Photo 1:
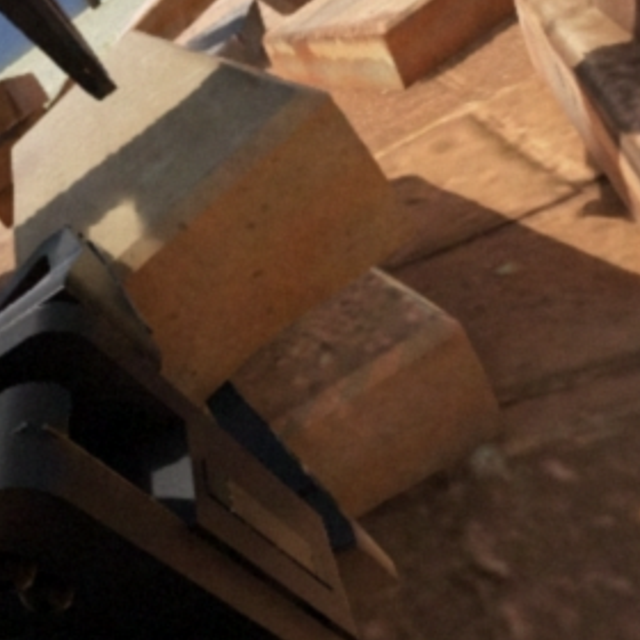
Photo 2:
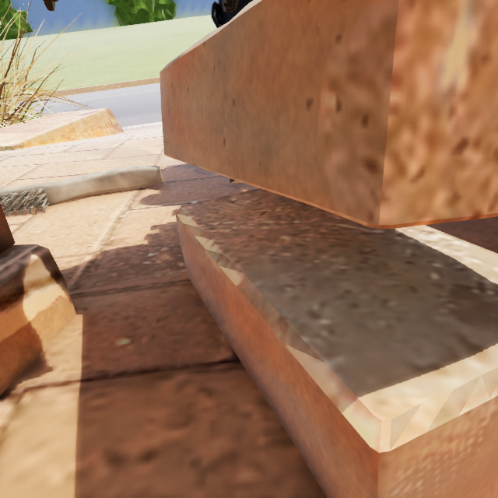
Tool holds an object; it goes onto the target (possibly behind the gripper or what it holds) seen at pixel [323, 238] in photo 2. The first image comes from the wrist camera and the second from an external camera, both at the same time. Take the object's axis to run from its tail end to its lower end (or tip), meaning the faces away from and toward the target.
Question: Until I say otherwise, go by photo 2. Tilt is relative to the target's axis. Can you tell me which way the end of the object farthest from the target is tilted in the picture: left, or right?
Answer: Right
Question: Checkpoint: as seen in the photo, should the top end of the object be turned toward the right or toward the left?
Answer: left
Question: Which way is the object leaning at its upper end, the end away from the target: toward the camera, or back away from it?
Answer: Back away from it
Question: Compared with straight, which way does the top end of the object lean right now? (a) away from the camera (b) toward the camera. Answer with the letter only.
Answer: a
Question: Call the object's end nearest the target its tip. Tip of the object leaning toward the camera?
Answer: Yes
